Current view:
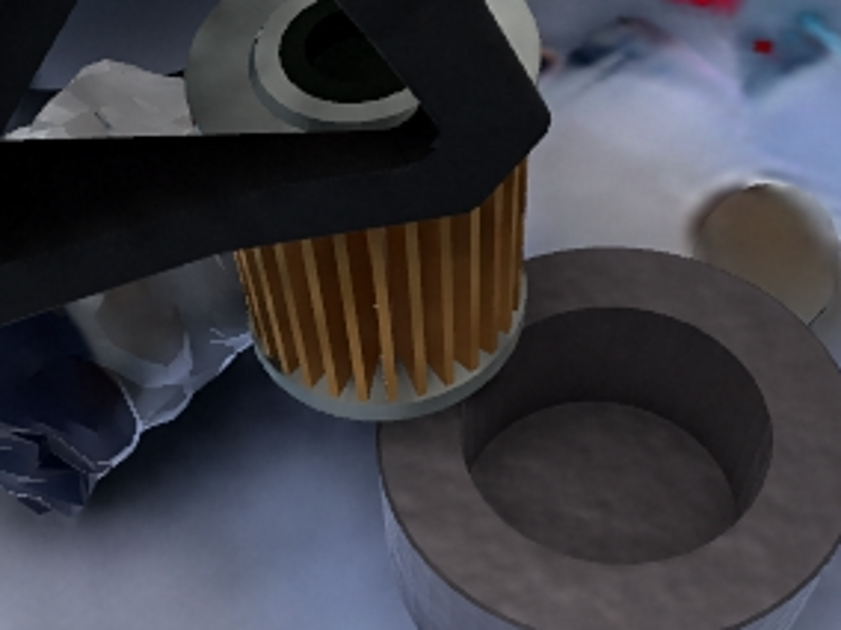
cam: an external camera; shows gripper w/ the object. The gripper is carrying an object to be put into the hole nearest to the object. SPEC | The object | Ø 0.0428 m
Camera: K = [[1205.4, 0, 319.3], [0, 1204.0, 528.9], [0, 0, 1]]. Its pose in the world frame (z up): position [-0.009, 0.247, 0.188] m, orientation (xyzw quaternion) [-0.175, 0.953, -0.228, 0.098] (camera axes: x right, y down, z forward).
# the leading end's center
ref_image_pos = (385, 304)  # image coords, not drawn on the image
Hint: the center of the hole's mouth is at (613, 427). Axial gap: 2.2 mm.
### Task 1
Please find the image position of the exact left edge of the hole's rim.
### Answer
(459, 424)

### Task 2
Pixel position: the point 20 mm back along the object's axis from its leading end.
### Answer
(376, 215)

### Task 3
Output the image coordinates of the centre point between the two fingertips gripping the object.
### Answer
(439, 34)

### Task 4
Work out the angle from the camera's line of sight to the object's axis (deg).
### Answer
38°

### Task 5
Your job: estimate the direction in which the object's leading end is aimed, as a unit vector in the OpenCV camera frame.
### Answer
[0.11, 0.46, 0.88]

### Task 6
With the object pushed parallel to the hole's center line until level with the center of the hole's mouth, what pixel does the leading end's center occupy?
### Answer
(386, 312)

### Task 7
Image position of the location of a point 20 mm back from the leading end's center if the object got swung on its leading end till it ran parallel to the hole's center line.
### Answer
(376, 214)

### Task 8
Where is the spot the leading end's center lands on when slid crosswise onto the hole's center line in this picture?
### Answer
(615, 419)

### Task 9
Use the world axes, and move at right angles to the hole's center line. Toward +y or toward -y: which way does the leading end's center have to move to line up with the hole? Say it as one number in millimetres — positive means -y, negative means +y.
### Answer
-9.6

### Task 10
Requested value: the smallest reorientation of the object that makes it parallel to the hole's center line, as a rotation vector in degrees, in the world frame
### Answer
[1, 0, 0]

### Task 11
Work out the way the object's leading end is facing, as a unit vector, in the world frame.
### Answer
[0.00, -0.01, -1.00]

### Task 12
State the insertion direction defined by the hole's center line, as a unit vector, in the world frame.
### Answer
[0.00, 0.00, -1.00]

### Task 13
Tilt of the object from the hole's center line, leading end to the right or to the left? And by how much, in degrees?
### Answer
0°

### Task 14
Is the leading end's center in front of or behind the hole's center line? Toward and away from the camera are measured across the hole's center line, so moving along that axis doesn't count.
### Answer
behind

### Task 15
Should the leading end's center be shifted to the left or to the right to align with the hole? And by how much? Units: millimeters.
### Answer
right, 34.4 mm
